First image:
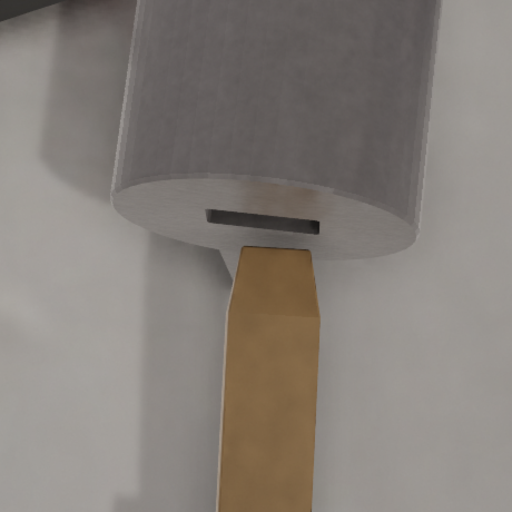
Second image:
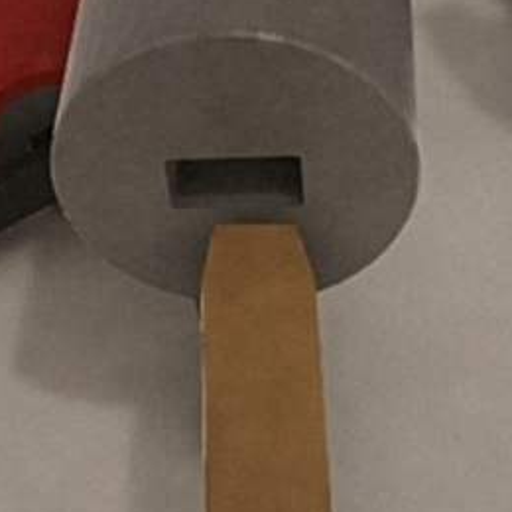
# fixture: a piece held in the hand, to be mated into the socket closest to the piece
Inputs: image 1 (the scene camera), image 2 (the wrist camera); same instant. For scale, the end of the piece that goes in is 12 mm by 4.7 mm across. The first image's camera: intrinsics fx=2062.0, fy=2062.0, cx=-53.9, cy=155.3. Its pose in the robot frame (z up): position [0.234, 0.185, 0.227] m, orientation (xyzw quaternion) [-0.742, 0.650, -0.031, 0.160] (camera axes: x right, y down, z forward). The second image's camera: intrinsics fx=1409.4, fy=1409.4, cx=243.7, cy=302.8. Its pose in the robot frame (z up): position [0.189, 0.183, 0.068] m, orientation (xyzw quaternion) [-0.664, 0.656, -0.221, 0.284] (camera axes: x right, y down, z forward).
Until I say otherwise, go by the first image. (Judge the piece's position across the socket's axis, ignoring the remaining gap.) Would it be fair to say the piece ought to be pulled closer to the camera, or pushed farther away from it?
pulled
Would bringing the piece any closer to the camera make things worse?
No
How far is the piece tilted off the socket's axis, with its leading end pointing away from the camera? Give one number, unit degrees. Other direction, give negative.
-8
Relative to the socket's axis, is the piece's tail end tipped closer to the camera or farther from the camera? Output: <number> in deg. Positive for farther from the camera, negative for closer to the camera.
8
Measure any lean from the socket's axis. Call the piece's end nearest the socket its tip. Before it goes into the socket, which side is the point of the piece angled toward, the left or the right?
It's angled toward the left.
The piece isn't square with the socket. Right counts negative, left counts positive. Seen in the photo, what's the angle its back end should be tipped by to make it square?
4°
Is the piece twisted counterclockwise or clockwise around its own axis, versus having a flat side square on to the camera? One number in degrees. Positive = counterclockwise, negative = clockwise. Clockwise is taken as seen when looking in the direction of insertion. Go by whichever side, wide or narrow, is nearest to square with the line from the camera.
-5
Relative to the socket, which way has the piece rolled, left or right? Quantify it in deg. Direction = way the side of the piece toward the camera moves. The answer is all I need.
6 degrees right
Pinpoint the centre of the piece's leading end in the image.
(275, 247)
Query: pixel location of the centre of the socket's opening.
(262, 221)
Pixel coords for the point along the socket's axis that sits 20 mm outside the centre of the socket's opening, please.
(244, 372)
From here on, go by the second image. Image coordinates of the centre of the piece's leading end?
(255, 227)
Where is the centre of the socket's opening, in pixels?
(234, 183)
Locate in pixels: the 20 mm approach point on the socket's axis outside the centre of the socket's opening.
(225, 321)
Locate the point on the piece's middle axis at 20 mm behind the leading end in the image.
(261, 383)
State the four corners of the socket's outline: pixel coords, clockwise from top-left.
(163, 159), (300, 155), (304, 205), (171, 209)
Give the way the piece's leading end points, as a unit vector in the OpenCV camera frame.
[-0.03, -0.83, 0.56]
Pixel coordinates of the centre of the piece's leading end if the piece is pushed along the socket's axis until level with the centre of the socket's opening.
(255, 213)
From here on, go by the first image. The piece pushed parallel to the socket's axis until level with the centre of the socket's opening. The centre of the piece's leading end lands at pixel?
(277, 232)
